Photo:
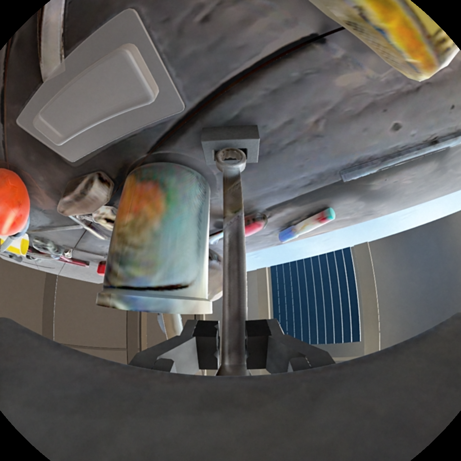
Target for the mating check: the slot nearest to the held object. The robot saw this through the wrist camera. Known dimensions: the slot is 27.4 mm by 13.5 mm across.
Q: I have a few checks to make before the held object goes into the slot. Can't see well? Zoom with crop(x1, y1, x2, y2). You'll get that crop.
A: crop(150, 120, 290, 260)
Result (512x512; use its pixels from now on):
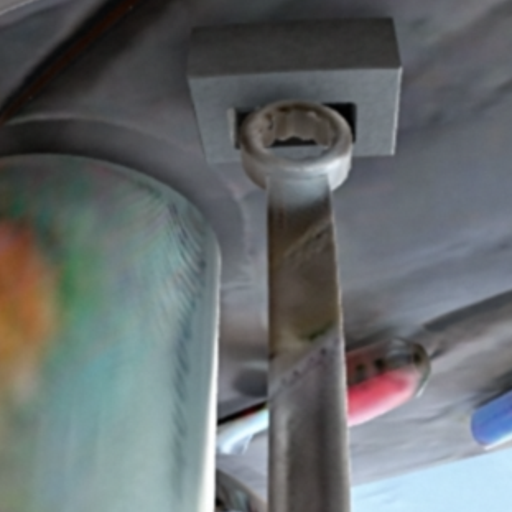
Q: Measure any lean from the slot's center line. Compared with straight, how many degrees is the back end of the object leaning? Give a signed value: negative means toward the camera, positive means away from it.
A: -5.8°
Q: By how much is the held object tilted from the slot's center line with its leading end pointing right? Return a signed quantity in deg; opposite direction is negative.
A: 0.8
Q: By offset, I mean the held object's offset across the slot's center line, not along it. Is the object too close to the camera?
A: Yes.
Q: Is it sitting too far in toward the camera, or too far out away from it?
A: Too far in toward the camera
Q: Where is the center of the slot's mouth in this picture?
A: (293, 126)
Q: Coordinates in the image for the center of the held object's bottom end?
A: (293, 112)
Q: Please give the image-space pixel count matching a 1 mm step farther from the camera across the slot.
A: 3.1
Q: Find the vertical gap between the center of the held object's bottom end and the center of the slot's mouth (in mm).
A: 2 mm
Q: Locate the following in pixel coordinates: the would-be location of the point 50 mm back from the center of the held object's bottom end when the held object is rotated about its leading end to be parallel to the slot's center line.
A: (299, 321)
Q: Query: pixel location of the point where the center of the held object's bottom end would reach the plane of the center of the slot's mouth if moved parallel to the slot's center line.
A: (293, 107)
